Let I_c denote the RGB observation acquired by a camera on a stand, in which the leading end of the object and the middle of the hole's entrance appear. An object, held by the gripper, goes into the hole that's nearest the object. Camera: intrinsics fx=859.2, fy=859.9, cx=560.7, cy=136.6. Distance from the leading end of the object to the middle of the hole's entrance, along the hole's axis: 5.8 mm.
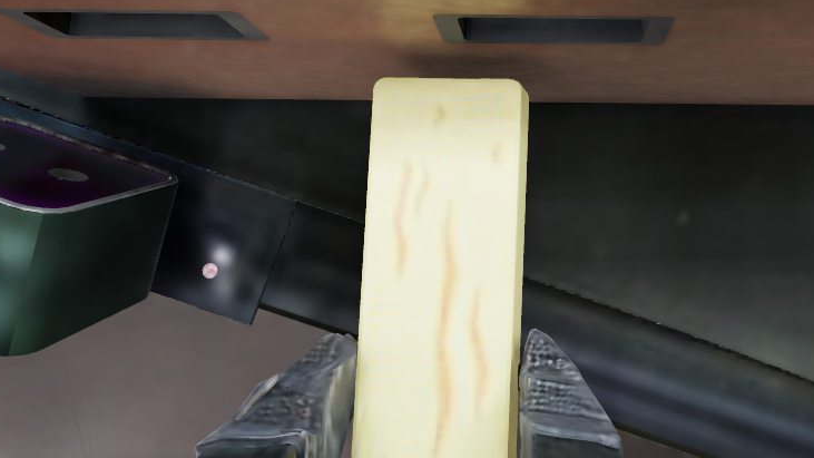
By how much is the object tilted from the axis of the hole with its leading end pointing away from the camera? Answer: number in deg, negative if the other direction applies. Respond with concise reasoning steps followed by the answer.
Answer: Leading end at (453, 82)
50 mm back along its center line: (438, 383)
If it were straight, that would be at (444, 384)
The difference has a component of 1.0 px farther from the camera
At about 0.89 px/mm, that's 1.0 / 0.89 = 1.1 mm
Its rear end leans asin(1.1 / 50) = 1° that way, so its leading end points closer to the camera
=> -1
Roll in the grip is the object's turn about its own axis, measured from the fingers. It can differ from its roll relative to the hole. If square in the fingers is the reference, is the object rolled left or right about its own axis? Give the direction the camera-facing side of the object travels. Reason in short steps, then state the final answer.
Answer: Across its leading end, its midline runs from (381, 81) to (526, 83)
Square in the fingers, that would run from (379, 79) to (526, 85)
So it's rolled about 8° left
=> Left
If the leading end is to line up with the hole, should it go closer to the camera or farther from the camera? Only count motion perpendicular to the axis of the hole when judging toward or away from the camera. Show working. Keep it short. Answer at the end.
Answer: Leading end at (453, 82), hole at (553, 30)
Gap along the axis ≈ 5.8 mm
Pushed straight in, it lands at (454, 49)
Its miss has a component of 21.6 px farther from the camera
Scale that way ≈ 1.59 px/mm
Offset = 21.6 / 1.59 = 13.6 mm
=> Closer
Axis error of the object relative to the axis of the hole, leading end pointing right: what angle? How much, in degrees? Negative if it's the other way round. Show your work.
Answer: Leading end at (453, 82)
50 mm back along its center line: (438, 383)
If it were straight, that would be at (444, 384)
The difference has a component of 6.5 px left
At about 6.18 px/mm, that's 6.5 / 6.18 = 1.1 mm
Its rear end leans asin(1.1 / 50) = 1° that way, so its leading end points right
=> +1
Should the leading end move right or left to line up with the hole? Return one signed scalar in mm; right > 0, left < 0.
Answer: +16.3
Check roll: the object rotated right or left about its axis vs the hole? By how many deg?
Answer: 6° left
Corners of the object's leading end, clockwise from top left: (373, 76), (522, 78), (529, 88), (389, 87)
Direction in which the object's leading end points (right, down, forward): [0.03, -0.99, 0.13]
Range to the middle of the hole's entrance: 13.7 cm
